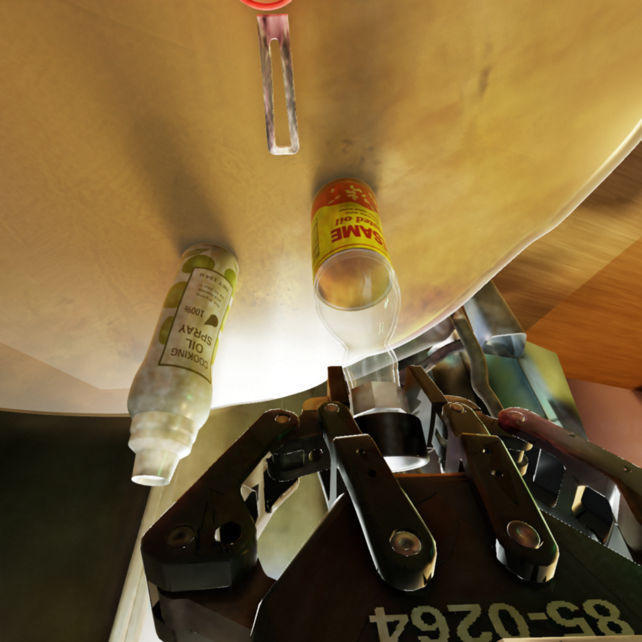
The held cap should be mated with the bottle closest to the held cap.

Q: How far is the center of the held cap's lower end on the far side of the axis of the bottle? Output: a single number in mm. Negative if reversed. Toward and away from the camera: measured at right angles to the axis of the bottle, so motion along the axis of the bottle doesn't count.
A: -11.8
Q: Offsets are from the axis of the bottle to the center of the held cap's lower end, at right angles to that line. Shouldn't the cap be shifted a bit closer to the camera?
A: No
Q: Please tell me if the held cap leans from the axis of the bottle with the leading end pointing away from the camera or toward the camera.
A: Toward
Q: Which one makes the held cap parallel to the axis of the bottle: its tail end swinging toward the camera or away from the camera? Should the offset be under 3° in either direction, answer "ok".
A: Toward
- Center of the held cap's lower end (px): (380, 424)
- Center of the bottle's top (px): (380, 421)
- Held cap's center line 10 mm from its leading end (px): (383, 448)
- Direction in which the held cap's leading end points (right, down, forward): [-0.04, -0.82, 0.57]
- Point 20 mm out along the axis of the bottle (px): (387, 464)
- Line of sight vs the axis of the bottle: 65.9°
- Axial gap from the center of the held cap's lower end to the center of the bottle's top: 6.7 mm
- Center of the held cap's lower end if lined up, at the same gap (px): (382, 435)
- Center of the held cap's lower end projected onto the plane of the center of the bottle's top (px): (378, 410)
